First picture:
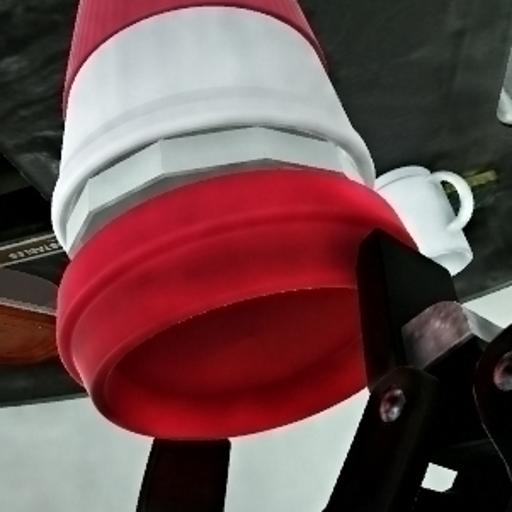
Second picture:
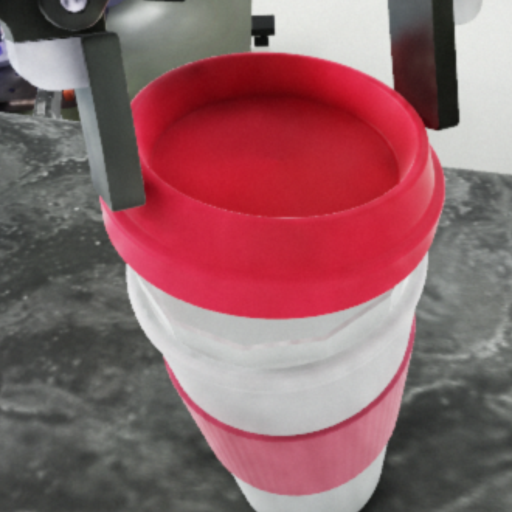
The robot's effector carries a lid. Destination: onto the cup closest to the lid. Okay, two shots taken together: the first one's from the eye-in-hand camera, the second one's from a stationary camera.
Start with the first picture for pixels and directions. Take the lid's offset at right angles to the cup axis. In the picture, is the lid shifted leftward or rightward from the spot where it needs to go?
It's shifted rightward.
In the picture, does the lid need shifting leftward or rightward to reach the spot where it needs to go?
It needs shifting leftward.
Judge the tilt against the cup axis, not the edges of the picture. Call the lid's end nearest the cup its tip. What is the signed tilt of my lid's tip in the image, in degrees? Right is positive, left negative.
-4°
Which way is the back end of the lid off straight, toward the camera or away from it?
Toward the camera, by 12°.
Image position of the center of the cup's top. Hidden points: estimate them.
[223, 251]
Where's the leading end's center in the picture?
[238, 300]
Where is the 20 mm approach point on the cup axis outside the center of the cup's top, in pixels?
[237, 321]
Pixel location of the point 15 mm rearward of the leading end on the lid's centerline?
[253, 350]
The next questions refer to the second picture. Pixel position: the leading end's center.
[275, 192]
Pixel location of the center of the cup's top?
[275, 224]
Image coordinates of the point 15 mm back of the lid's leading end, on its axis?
[278, 148]
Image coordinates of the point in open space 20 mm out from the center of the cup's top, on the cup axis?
[268, 178]
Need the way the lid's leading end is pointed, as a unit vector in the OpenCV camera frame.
[-0.12, 0.80, 0.59]
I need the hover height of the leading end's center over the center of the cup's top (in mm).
15 mm
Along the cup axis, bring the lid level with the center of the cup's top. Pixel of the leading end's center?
[280, 225]
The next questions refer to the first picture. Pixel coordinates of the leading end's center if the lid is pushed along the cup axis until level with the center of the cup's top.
[228, 250]
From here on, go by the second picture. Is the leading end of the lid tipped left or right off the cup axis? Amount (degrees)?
Left, 9°
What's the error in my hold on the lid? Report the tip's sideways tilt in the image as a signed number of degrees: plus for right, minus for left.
-9°
